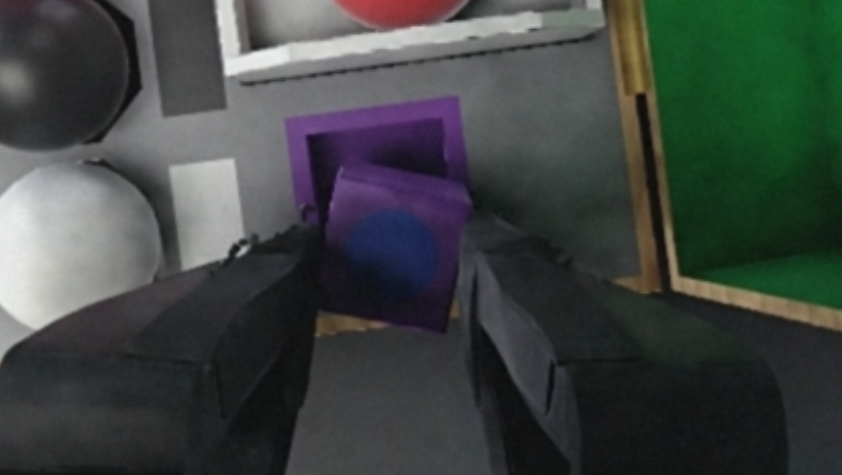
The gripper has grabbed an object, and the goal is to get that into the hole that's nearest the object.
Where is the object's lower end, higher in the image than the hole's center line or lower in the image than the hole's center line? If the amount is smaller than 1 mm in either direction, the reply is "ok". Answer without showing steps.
Lower

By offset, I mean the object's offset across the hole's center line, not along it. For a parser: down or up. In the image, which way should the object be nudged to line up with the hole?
up

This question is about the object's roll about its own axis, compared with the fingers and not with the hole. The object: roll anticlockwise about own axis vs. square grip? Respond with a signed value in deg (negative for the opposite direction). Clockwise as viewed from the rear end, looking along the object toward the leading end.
-11

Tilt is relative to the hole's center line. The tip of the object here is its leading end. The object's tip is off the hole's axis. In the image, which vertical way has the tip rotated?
Up

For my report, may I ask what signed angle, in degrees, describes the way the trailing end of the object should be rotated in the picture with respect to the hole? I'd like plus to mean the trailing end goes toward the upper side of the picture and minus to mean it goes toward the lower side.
+5°

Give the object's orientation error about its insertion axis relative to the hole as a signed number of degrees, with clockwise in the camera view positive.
18°

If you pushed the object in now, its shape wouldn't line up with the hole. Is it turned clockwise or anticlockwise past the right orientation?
It's turned clockwise past it.

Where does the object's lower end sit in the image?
[392, 229]

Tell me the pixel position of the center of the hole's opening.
[382, 194]

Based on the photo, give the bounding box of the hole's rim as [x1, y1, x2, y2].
[305, 118, 459, 270]

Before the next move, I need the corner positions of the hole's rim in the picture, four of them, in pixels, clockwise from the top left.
[305, 134], [443, 118], [459, 254], [320, 270]

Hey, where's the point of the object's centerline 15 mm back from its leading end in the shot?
[392, 247]

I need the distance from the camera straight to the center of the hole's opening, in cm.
18.2 cm

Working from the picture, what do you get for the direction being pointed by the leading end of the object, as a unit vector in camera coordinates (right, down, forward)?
[0.02, -0.09, 1.00]

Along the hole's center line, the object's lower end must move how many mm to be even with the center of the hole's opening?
Can't tell exactly from nearly end-on: probably 0 to 10 mm. A side view would help.

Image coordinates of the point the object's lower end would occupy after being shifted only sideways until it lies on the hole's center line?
[382, 195]

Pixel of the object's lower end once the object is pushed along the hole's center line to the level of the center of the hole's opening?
[393, 228]
